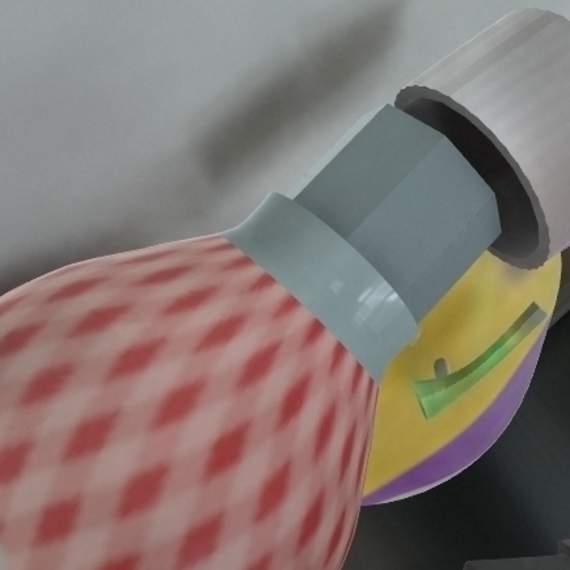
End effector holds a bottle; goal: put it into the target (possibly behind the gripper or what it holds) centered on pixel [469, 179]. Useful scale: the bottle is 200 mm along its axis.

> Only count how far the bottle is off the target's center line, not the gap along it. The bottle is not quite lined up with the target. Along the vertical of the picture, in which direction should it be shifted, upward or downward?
Downward

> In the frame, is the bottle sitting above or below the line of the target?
Above

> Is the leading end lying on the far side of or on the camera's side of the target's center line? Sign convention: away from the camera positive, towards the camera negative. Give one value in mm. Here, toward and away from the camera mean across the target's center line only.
2

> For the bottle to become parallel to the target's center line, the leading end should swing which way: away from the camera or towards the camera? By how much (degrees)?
1° away
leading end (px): [433, 170]
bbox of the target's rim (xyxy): [403, 96, 539, 258]
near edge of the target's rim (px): [504, 155]
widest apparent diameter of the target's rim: 195 px
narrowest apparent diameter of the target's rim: 75 px
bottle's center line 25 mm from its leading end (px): [311, 297]
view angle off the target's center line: 67°
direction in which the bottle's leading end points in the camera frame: [0.69, -0.71, -0.14]
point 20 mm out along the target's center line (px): [359, 265]
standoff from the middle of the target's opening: 2 mm
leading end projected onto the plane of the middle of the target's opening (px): [446, 160]
